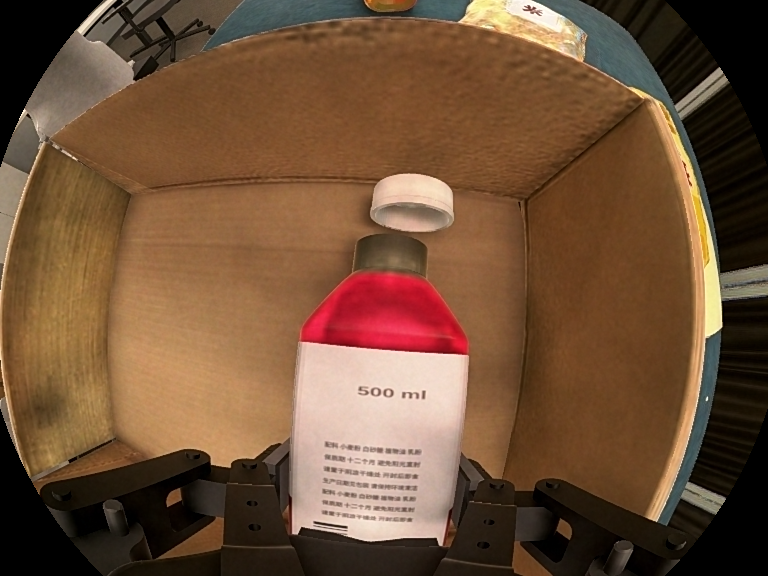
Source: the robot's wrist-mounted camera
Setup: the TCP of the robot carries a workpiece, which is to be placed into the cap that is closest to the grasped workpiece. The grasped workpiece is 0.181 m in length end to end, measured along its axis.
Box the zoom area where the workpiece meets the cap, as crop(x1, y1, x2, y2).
crop(220, 150, 630, 560)
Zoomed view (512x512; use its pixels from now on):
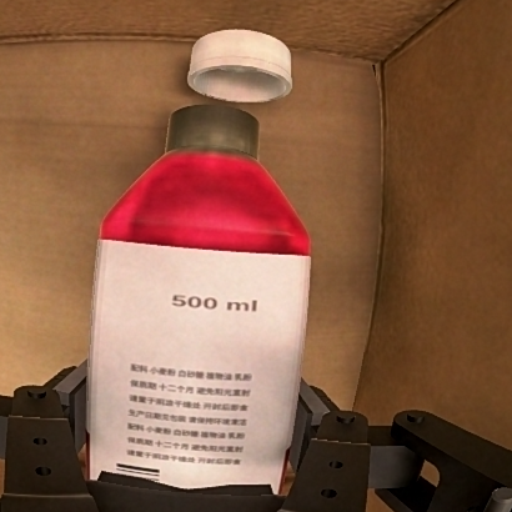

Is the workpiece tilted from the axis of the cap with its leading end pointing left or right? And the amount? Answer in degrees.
Left, 1°

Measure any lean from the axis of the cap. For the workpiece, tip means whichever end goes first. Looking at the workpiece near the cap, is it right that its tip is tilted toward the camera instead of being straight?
No

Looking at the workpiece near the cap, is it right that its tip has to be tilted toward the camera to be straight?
Yes

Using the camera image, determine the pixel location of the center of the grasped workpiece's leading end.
[214, 125]

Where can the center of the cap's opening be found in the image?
[239, 86]

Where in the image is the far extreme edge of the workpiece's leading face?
[214, 141]

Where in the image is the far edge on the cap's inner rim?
[237, 100]

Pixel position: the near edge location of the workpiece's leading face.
[214, 104]

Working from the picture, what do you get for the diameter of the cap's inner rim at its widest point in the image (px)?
92 px

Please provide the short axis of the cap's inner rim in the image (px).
32 px

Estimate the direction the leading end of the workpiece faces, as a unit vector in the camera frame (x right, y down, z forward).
[0.08, -0.96, 0.27]

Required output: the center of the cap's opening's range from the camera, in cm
14.1 cm

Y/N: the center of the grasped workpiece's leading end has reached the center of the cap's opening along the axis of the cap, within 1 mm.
No

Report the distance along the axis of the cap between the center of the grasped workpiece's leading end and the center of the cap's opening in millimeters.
17.4 mm

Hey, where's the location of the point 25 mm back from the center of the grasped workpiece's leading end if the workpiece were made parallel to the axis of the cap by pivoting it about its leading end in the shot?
[208, 189]

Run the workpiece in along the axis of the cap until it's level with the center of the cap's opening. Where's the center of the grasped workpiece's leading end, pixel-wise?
[217, 82]
